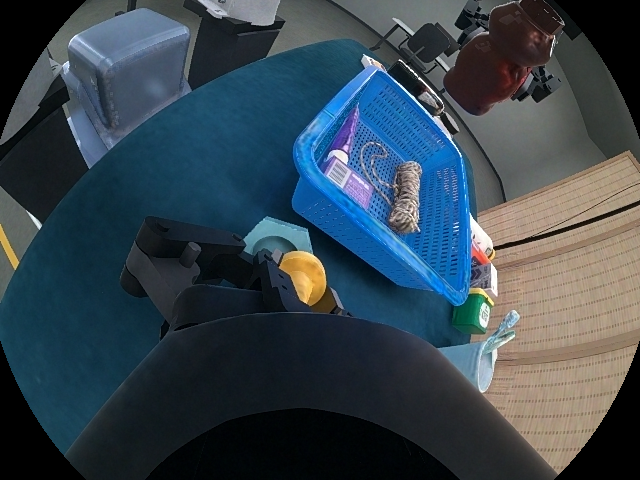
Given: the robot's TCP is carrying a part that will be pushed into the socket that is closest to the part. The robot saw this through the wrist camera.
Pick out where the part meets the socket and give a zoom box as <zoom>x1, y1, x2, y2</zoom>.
<zoom>190, 200, 390, 400</zoom>
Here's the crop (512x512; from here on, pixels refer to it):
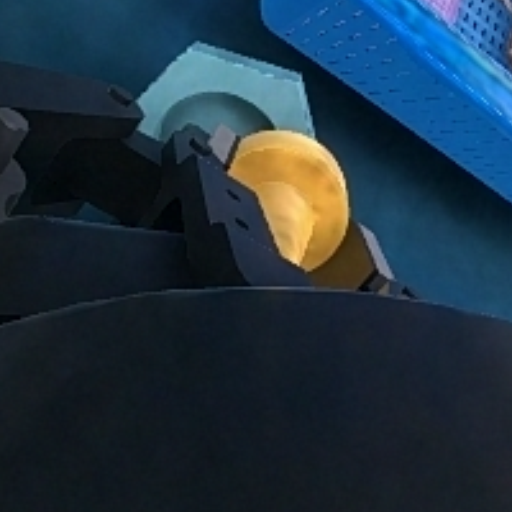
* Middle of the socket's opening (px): (216, 158)
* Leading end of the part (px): (278, 192)
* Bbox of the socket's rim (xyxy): [150, 91, 284, 220]
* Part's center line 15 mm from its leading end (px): (275, 212)
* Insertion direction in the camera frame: [-0.02, -0.23, 0.97]
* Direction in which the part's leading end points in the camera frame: [-0.03, -0.21, 0.98]
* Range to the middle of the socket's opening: 18.2 cm
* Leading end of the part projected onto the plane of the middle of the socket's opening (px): (280, 181)
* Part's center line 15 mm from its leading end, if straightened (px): (275, 214)
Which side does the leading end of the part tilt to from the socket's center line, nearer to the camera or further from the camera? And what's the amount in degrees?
1° further
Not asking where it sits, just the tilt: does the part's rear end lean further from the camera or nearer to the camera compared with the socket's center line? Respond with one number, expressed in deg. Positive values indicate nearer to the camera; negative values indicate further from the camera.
1
